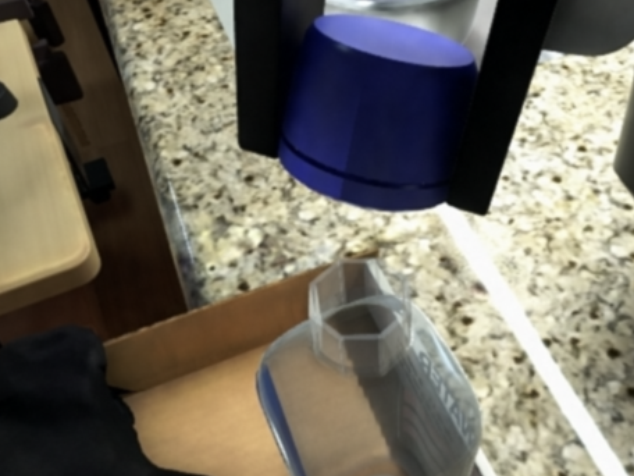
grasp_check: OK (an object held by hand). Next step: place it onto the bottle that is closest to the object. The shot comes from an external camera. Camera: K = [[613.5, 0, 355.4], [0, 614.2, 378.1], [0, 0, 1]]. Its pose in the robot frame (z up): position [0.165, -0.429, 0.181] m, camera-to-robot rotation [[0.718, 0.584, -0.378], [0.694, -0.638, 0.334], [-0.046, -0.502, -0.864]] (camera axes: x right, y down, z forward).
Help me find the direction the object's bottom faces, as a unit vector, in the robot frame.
[0.05, -0.38, -0.92]

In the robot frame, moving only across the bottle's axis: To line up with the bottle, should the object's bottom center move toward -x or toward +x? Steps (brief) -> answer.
Move to the right ≈ -2.9 mm, along [0.70, 0.72, 0.00]
Move further from the camera ≈ 4.9 mm, along [-0.72, 0.70, 0.00]
x: -2.9 × 0.7 + 4.9 × -0.72 = -5.6 mm
=> -x

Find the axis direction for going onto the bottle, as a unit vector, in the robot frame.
[0.00, 0.00, -1.00]

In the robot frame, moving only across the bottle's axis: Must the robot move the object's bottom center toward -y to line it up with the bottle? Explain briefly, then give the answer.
Move to the right ≈ -2.9 mm, along [0.70, 0.72, 0.00]
Move further from the camera ≈ 4.9 mm, along [-0.72, 0.70, 0.00]
y: -2.9 × 0.72 + 4.9 × 0.7 = 1.3 mm
=> No

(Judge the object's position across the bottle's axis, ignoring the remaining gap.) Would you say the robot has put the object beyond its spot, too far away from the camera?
No

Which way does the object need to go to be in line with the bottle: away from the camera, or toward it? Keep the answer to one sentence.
It needs to go away from the camera.

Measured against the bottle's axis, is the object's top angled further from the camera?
Yes

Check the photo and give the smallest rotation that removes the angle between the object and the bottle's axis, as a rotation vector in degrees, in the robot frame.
[23, 3, 0]

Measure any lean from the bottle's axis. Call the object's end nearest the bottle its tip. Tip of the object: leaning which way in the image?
Left

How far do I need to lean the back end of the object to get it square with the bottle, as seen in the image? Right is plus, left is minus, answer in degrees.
-14°
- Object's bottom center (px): [367, 172]
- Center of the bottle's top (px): [359, 297]
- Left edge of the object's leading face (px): [277, 156]
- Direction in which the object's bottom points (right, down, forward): [-0.19, 0.74, 0.65]
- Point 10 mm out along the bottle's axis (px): [358, 269]
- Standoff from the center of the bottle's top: 41.5 mm
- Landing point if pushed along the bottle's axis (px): [373, 312]
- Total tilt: 23°
